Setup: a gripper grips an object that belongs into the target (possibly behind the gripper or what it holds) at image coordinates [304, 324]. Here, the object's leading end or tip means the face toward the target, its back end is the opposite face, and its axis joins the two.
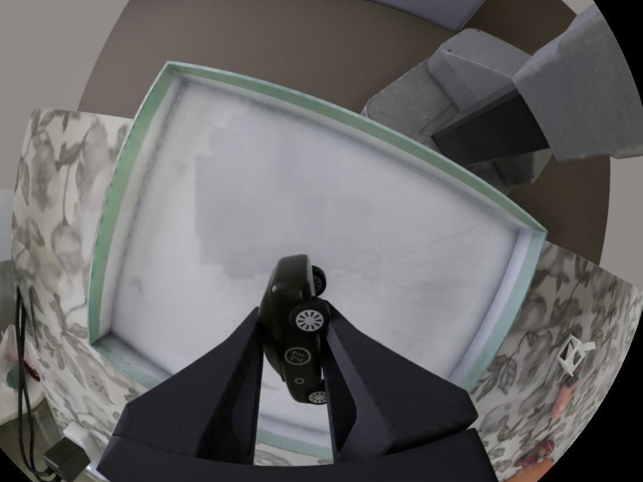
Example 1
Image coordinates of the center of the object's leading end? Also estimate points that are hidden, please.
(309,318)
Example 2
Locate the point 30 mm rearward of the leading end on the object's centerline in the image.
(307,363)
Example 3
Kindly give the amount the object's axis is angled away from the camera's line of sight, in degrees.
37°
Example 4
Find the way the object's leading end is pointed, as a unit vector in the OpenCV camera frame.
[0.09, -0.21, 0.97]
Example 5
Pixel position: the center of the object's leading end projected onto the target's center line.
(303,342)
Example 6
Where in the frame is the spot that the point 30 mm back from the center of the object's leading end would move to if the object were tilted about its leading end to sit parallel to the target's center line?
(309,351)
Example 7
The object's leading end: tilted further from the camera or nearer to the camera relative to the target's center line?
Nearer
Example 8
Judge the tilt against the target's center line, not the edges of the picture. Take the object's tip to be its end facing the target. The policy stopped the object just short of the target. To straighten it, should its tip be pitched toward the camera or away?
Its tip should be pitched away from the camera.
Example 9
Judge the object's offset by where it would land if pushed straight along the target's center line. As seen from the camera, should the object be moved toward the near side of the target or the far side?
far
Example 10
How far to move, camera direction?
13.5 mm away from the camera.
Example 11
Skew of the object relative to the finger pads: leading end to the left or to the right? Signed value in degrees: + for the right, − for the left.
5
